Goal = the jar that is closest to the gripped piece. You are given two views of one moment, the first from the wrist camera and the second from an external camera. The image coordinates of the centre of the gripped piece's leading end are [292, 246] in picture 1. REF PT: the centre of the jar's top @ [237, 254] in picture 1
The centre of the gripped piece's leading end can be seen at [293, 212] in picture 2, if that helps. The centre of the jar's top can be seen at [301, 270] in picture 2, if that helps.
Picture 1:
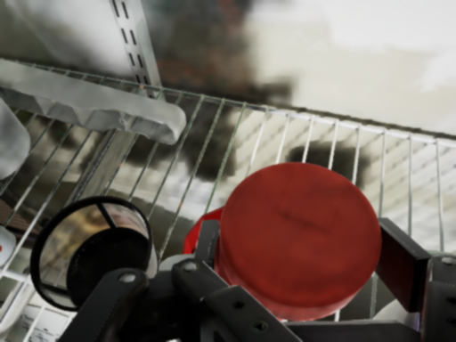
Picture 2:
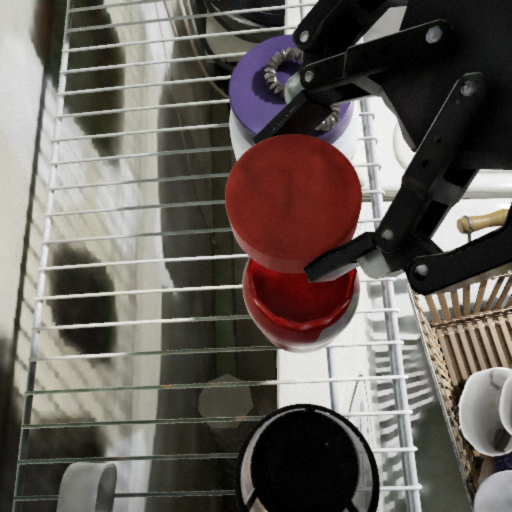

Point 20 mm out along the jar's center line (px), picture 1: [237, 238]
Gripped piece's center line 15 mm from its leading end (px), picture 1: [296, 232]
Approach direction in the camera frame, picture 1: [0.04, 0.55, 0.83]
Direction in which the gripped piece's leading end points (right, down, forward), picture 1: [0.03, 0.55, 0.83]
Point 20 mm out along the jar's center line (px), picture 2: [301, 259]
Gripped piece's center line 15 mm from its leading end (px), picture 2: [292, 200]
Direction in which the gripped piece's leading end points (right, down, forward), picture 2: [0.08, 0.30, 0.95]
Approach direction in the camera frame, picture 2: [0.08, 0.29, 0.95]
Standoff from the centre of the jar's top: 20.2 mm
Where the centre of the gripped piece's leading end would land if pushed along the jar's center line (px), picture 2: [293, 226]
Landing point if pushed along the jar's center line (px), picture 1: [288, 262]
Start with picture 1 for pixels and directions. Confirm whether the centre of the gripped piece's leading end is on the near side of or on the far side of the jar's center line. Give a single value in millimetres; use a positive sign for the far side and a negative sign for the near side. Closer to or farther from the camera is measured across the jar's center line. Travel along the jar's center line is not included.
-0.3
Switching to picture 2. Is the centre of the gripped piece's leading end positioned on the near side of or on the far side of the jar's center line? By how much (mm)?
Far side, 24.5 mm
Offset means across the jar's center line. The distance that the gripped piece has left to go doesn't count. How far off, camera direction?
24.5 mm too far from the camera.
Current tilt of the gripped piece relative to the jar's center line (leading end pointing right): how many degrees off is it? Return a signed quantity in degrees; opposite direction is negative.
0.1
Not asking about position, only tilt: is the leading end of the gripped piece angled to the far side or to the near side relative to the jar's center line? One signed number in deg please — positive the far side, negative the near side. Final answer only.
-0.4
